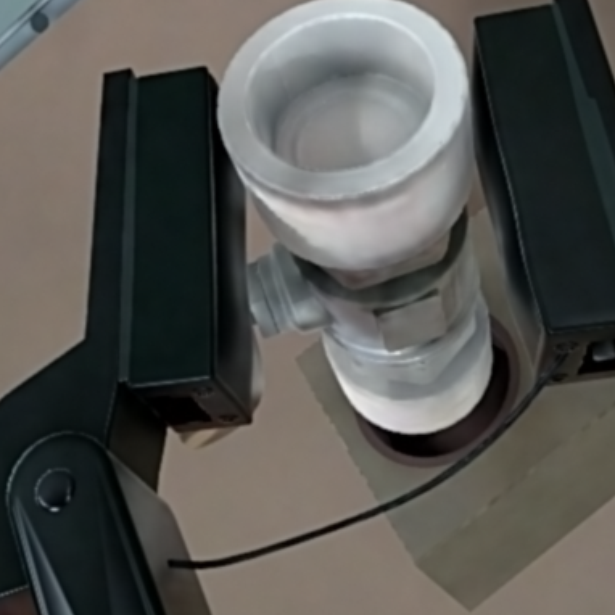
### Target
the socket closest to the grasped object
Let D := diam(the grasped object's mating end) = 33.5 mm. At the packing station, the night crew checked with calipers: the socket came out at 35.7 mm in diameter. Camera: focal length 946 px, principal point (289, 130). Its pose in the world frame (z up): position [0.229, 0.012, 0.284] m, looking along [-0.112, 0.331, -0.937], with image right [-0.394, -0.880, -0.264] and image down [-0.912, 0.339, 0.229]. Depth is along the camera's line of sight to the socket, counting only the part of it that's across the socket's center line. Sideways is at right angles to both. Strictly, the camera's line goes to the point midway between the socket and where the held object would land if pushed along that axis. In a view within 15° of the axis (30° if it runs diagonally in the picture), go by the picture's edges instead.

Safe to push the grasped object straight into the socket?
Not yet. Tilt the grasped object's back end 9 deg left and 17 deg away from the camera, pivoting on its leading end. Then guide it straight in.

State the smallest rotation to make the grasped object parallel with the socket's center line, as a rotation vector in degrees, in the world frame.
[-9, 11, 13]

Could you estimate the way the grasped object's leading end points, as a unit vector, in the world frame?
[-0.67, 0.27, -0.69]

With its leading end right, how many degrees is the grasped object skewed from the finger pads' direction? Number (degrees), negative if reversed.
+1

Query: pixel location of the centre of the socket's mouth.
(433, 380)

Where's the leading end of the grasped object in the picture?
(413, 356)

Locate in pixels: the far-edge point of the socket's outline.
(392, 331)

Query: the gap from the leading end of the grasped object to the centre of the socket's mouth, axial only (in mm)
12 mm

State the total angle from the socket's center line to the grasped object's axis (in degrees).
19 deg
